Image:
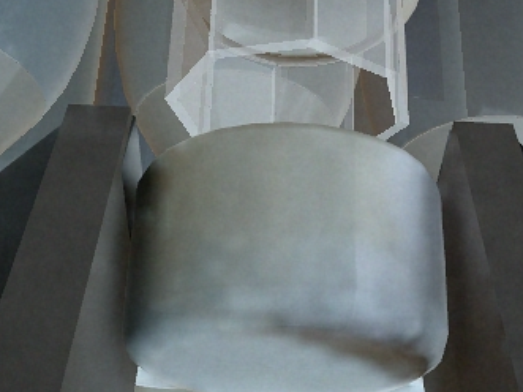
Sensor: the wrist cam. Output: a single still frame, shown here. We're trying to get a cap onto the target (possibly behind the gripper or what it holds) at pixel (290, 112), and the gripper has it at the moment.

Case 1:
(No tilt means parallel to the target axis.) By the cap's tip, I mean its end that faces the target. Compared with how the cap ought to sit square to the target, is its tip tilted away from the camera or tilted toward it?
Away from the camera

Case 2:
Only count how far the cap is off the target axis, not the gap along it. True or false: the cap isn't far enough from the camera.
False
